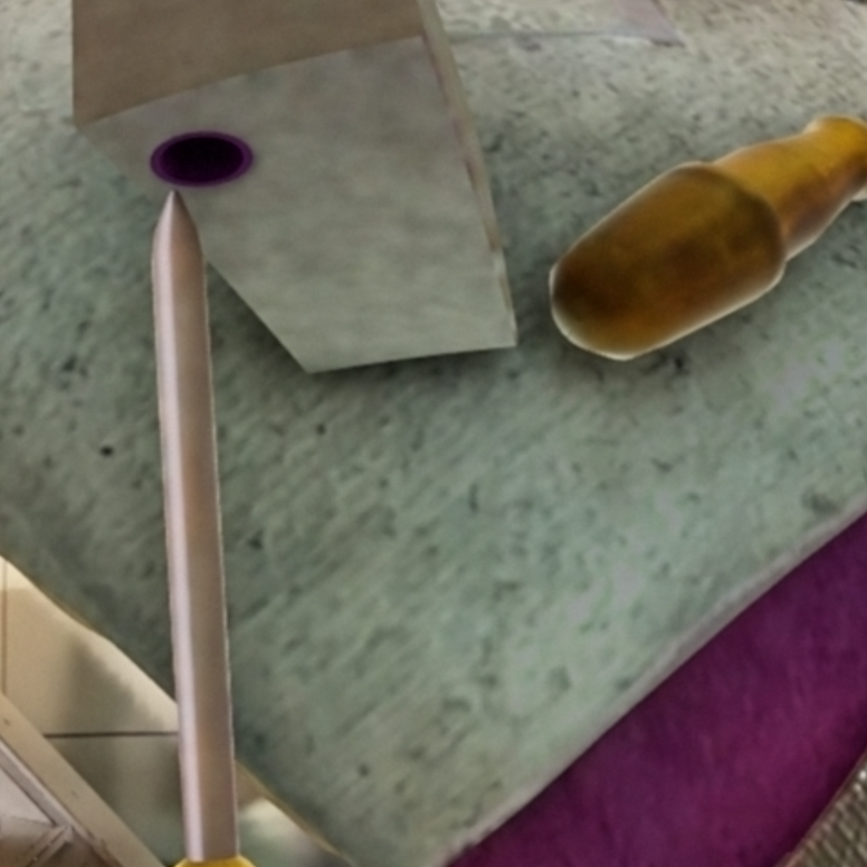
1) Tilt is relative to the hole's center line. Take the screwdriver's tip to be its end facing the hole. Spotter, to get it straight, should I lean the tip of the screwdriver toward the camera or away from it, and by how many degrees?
Away from the camera, 4°
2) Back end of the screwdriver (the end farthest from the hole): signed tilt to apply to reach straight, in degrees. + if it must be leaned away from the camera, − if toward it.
-4°
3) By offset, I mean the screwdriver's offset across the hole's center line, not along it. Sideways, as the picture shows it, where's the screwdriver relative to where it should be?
Too far left
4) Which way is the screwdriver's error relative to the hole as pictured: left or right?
Left
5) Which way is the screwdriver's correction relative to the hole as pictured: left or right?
Right
